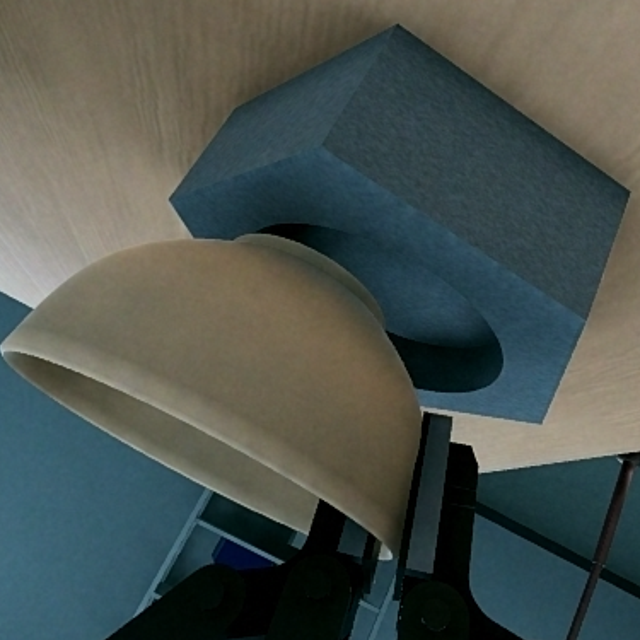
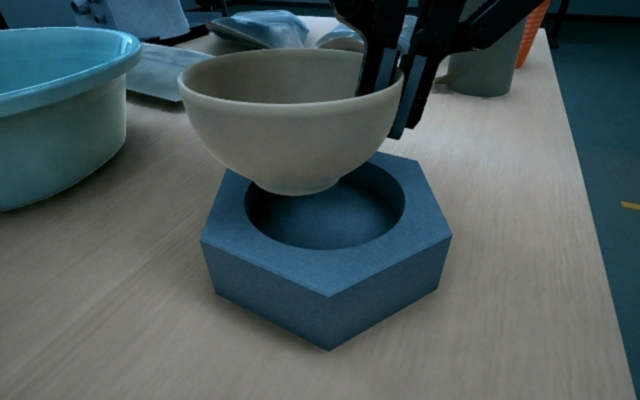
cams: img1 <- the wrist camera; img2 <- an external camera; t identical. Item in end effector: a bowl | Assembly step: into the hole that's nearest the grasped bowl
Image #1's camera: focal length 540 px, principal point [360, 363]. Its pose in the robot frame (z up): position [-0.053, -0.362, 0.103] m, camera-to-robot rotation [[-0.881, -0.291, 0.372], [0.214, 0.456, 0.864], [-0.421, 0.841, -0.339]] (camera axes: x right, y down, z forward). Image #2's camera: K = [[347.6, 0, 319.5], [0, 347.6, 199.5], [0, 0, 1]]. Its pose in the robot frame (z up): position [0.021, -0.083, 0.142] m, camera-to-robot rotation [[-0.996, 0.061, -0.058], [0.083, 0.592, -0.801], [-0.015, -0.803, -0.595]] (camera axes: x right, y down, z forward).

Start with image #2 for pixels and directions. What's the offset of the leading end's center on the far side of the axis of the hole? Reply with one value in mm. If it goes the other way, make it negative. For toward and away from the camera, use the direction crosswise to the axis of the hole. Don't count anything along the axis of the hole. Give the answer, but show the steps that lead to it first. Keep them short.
Image #2: leading end at [296, 171], hole at [324, 193]
Image #1: leading end at [305, 296], hole at [367, 321]
Let g be the gap along the axis, d the offset away from image #2's camera, and s the offset to the right in image #2
s ≈ -14.0 mm
In image #2 it looks 12.2 mm out along the axis: 0.81 g + 0.58 d + 0.03 s = 12.2
In image #1 it looks 1.5 mm out along the axis: 0.91 g - 0.38 d - 0.16 s = 1.5
Solving: g = 5.2 mm, d = 14.5 mm
So: 14.5
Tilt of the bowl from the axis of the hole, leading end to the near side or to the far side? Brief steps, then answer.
Leading end at [296, 171]
50 mm back along its center line: [292, 75]
If it were straight, that would be at [290, 77]
The difference has a component of 1.6 px to the far side
At about 0.68 px/mm, that's 1.6 / 0.68 = 2.4 mm
Its back end leans asin(2.4 / 50) = 3° that way, so its leading end points to the near side
So: Near side
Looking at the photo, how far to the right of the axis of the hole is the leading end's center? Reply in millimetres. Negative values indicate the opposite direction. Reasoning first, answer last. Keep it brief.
Leading end at [296, 171], hole at [324, 193]
Gap along the axis ≈ 5.2 mm
Pushed straight in, it lands at [297, 179]
Its miss has a component of 26.3 px left
Scale that way ≈ 1.88 px/mm
Offset = 26.3 / 1.88 = 14.0 mm
So: -14.0
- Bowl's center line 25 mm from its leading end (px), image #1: [261, 371]
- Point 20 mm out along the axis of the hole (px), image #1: [337, 379]
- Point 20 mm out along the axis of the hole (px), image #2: [324, 159]
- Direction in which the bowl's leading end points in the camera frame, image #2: [0.00, 0.83, 0.56]
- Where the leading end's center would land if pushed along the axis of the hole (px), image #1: [314, 281]
